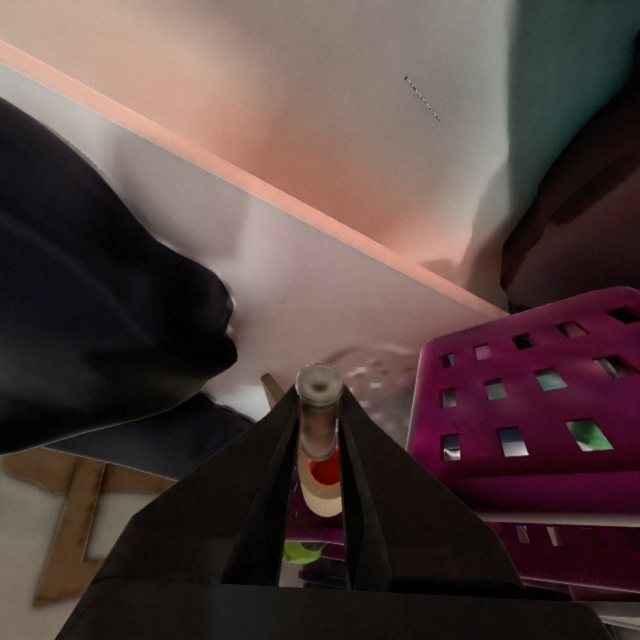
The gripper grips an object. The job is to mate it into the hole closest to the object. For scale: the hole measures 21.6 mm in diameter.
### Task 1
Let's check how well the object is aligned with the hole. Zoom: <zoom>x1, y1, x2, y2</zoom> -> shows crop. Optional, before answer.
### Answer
<zoom>250, 350, 410, 510</zoom>
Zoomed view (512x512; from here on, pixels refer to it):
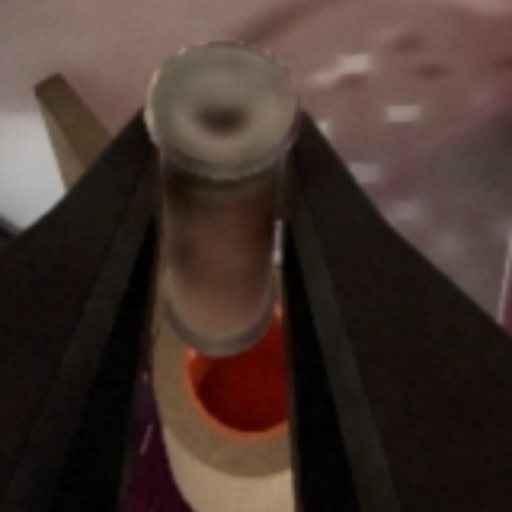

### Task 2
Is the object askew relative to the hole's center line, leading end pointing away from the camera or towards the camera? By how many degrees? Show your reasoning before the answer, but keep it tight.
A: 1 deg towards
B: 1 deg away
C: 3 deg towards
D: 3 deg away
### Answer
Leading end at (219, 295)
50 mm back along its center line: (223, 112)
If it were straight, that would be at (215, 134)
The difference has a component of 23.2 px away from the camera
At about 7.66 px/mm, that's 23.2 / 7.66 = 3.0 mm
Its rear end leans asin(3.0 / 50) = 3° that way, so its leading end points towards the camera
Answer: C

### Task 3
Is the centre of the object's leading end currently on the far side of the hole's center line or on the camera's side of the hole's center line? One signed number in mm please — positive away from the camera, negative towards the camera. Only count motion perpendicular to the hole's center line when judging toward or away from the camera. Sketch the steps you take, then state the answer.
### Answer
Leading end at (219, 295), hole at (249, 360)
Gap along the axis ≈ 23.4 mm
Pushed straight in, it lands at (220, 344)
Its miss has a component of 15.7 px away from the camera
Scale that way ≈ 6.17 px/mm
Offset = 15.7 / 6.17 = 2.5 mm
Answer: 2.5
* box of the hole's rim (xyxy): [188, 296, 310, 432]
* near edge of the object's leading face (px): (217, 358)
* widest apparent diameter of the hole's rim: 136 px
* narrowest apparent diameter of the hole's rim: 122 px
